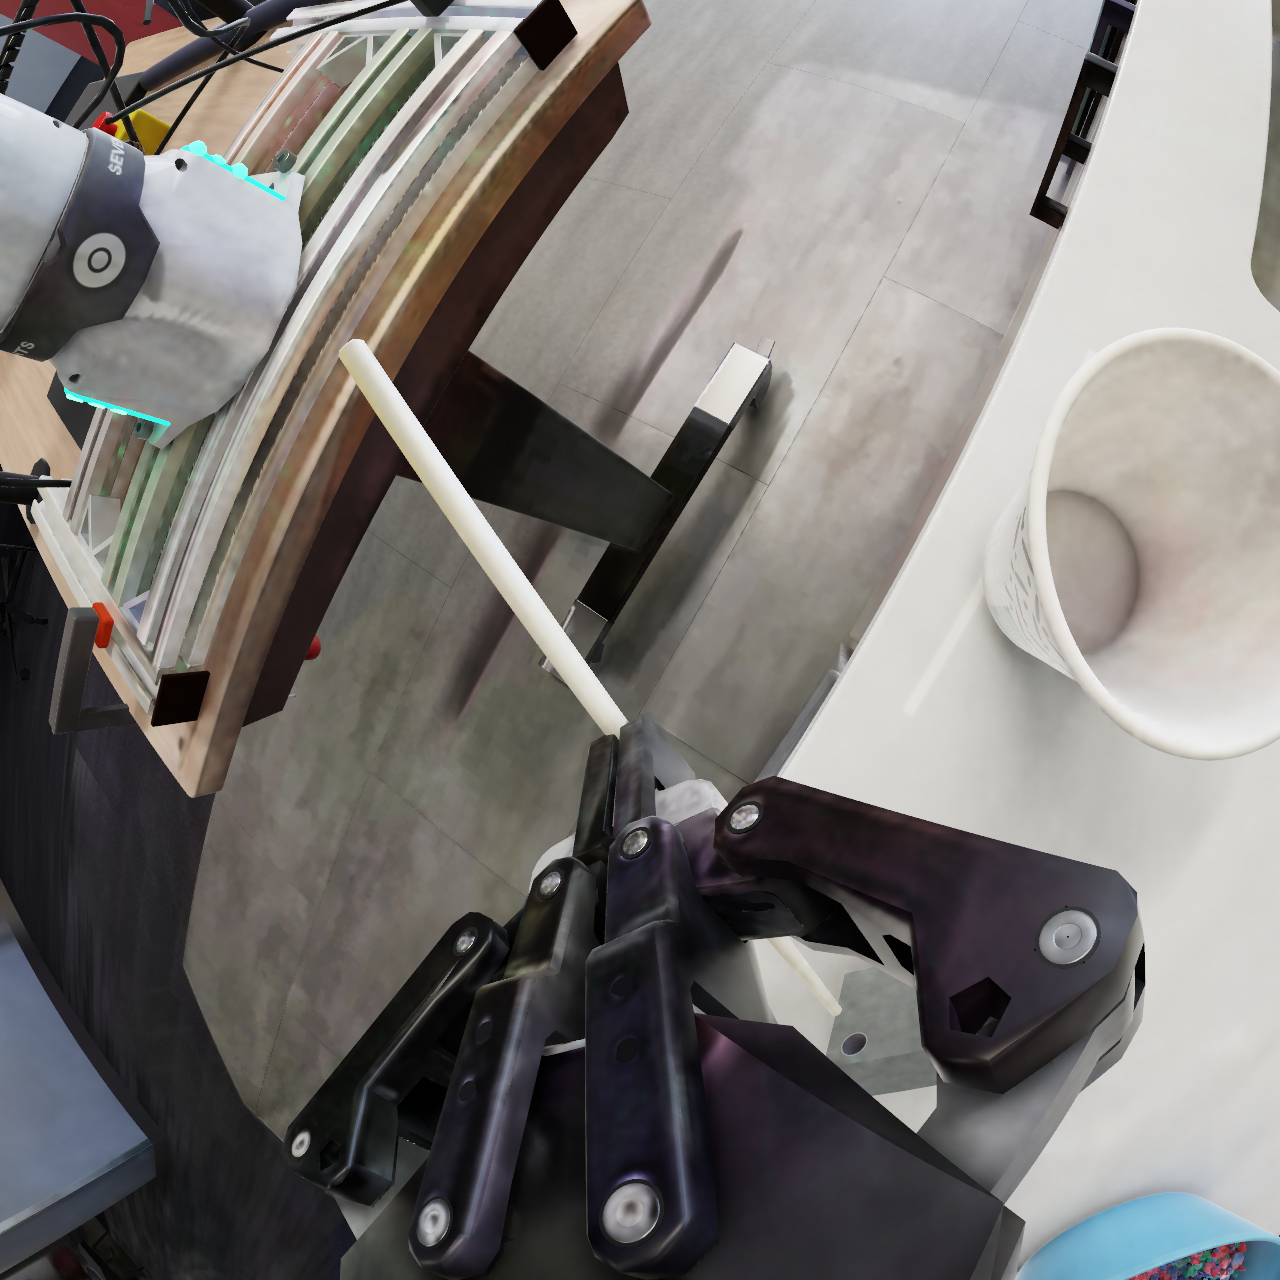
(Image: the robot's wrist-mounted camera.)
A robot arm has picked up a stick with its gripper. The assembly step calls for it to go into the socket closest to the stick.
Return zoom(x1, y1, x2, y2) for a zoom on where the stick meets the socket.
zoom(780, 970, 920, 1110)
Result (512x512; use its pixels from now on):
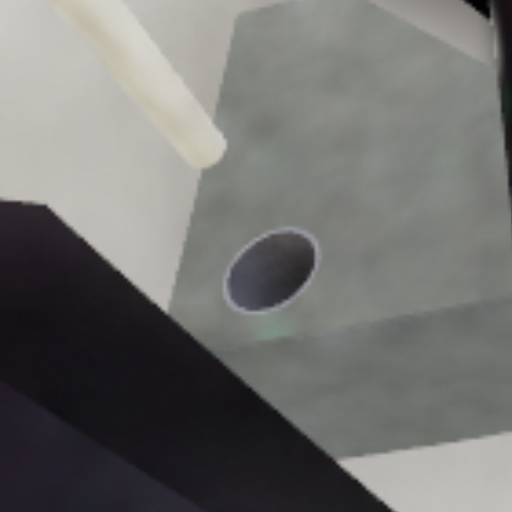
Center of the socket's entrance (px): (271, 270)
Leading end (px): (208, 154)
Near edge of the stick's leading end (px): (219, 166)
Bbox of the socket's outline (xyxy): [227, 231, 315, 310]
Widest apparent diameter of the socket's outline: 99 px
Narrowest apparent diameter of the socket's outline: 65 px
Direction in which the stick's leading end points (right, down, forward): [0.55, 0.80, 0.24]
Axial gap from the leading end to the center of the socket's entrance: 23.6 mm
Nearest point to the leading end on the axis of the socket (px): (151, 129)
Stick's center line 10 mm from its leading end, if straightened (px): (153, 86)
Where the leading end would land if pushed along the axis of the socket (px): (327, 295)

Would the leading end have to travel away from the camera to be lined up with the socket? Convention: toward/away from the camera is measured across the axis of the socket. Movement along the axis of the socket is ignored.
Yes

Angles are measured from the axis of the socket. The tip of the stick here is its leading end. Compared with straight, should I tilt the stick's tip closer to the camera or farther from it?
Closer to the camera.

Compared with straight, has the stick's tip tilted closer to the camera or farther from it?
Farther from the camera.
